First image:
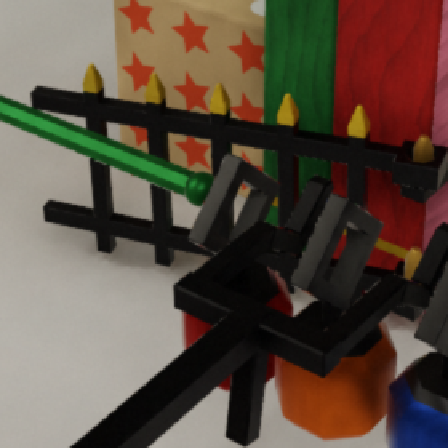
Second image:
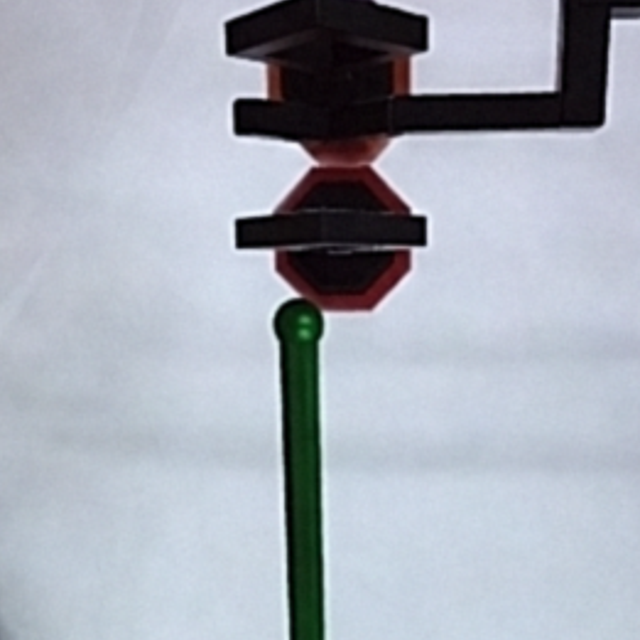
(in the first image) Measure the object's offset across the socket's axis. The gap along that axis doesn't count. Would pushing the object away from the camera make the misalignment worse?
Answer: Yes

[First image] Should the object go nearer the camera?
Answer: Yes

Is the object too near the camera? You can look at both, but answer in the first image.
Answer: No

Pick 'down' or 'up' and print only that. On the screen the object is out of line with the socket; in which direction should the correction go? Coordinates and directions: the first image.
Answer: down

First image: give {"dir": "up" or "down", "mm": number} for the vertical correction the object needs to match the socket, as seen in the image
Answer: {"dir": "down", "mm": 1}
